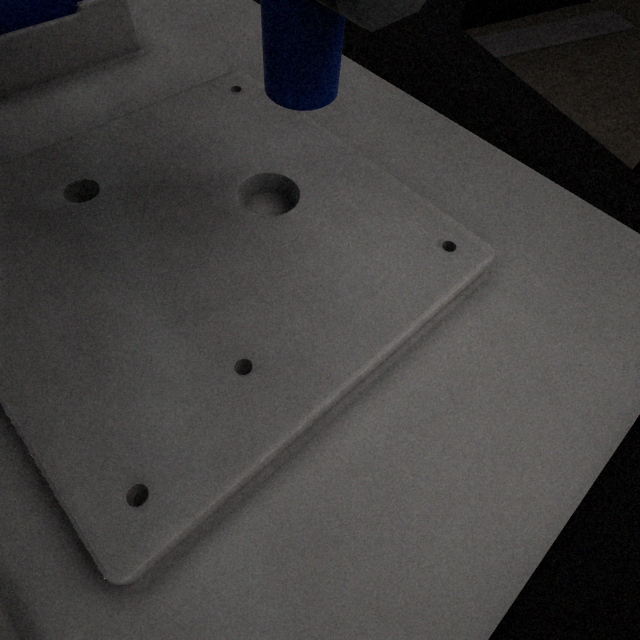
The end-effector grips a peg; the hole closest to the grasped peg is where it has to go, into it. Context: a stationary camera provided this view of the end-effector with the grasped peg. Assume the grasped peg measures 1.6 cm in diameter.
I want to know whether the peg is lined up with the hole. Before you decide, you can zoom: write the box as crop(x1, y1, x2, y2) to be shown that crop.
crop(70, 0, 430, 360)
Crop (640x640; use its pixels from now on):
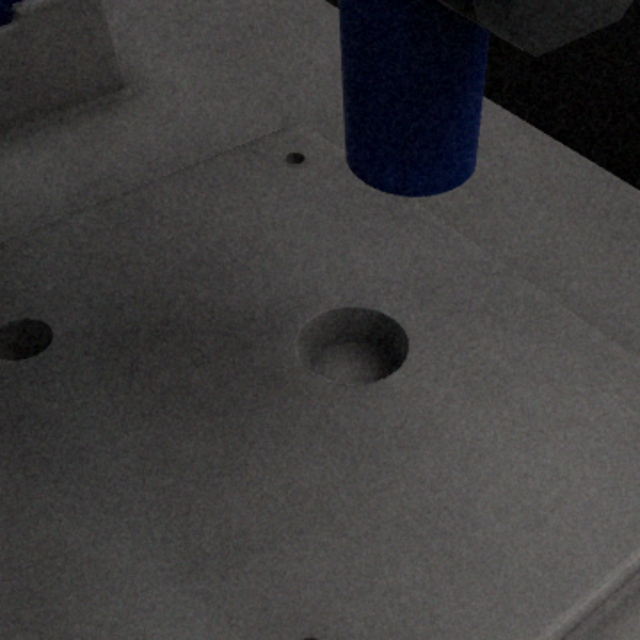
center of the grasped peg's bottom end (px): (411, 160)
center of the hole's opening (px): (352, 343)
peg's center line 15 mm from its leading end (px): (415, 23)
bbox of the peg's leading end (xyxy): [345, 124, 475, 200]
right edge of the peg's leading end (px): (475, 162)
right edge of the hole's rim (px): (408, 344)
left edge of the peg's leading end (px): (345, 158)
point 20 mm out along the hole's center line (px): (345, 226)
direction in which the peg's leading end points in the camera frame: [-0.06, 0.52, 0.85]
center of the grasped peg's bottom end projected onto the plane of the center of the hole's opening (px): (407, 344)
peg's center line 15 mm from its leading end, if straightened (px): (414, 23)
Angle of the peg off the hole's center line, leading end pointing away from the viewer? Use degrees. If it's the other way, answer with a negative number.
0
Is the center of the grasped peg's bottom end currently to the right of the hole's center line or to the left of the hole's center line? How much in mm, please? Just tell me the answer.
right, 8.5 mm
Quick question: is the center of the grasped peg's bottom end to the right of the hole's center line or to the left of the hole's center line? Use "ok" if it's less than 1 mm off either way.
right
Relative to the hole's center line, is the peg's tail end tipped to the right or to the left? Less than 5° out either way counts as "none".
none
